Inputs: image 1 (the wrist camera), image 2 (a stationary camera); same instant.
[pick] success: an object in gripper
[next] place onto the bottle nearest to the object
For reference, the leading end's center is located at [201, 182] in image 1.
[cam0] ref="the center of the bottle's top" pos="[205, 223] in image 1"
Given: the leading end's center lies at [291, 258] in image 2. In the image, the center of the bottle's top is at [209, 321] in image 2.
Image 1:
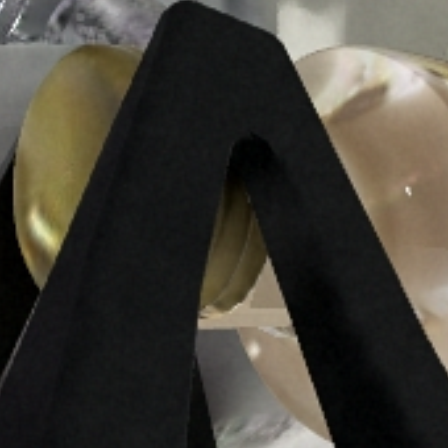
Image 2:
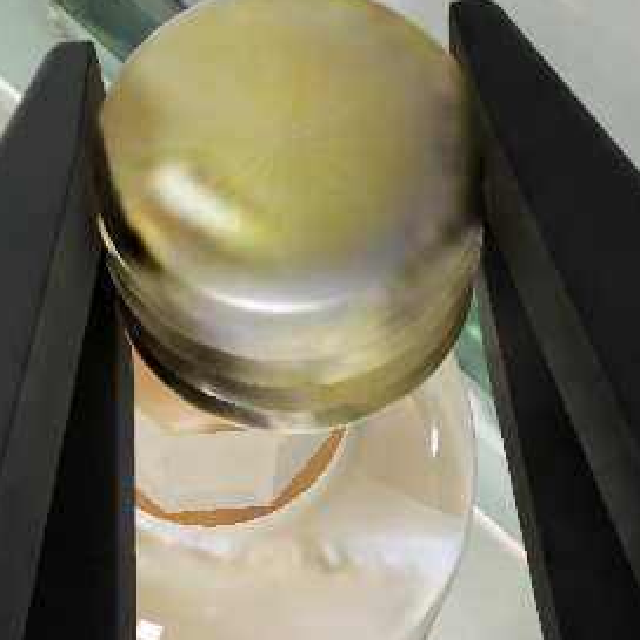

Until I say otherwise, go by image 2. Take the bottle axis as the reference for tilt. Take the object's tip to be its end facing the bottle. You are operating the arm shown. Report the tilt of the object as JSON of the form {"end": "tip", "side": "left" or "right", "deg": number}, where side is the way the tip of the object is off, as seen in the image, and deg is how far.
{"end": "tip", "side": "right", "deg": 5}
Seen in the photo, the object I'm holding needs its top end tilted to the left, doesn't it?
No
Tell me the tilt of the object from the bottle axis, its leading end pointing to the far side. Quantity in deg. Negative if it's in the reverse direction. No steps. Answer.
-1
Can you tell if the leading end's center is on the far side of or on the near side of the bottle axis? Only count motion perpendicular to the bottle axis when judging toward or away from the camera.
Far side
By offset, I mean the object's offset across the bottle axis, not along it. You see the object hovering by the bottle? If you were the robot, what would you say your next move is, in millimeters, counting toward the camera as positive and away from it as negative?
+3.1 mm
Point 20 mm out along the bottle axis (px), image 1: [70, 215]
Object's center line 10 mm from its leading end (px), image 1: [129, 176]
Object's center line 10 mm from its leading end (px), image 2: [286, 195]
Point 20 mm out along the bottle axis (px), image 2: [211, 204]
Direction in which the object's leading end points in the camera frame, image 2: [0.08, 0.55, 0.83]
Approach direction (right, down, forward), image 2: [0.01, 0.53, 0.85]
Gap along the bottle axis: 5.5 mm
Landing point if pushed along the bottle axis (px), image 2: [288, 288]
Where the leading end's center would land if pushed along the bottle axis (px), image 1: [236, 185]
